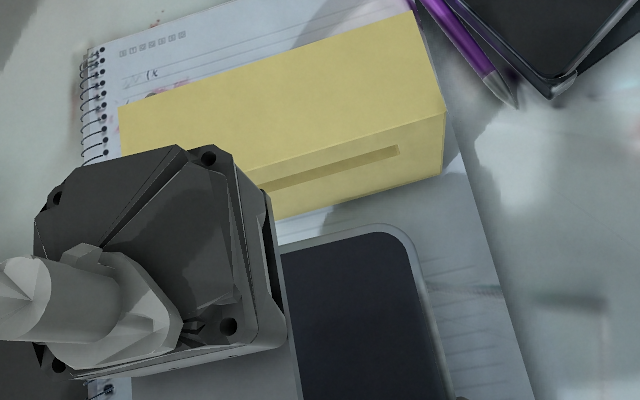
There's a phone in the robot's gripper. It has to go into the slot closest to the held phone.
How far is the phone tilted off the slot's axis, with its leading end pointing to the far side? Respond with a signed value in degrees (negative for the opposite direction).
-3.6

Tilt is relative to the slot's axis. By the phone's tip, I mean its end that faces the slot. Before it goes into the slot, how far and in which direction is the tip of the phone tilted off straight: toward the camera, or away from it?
3.6° toward the camera

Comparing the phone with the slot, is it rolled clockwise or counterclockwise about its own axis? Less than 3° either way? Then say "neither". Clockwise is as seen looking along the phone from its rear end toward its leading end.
neither

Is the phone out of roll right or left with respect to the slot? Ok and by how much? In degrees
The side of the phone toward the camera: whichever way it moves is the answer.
1.2° right

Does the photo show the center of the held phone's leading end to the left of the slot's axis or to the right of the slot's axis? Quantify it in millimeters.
4.5 mm left

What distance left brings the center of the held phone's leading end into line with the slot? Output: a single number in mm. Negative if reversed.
-4.5
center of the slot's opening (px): (308, 175)
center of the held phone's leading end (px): (311, 239)
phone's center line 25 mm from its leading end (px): (324, 302)
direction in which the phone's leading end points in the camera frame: [-0.21, -0.94, 0.26]
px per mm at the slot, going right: 2.4
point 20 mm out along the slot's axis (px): (318, 220)
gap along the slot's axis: 27.5 mm
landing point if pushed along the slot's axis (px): (297, 177)
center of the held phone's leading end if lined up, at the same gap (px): (322, 237)
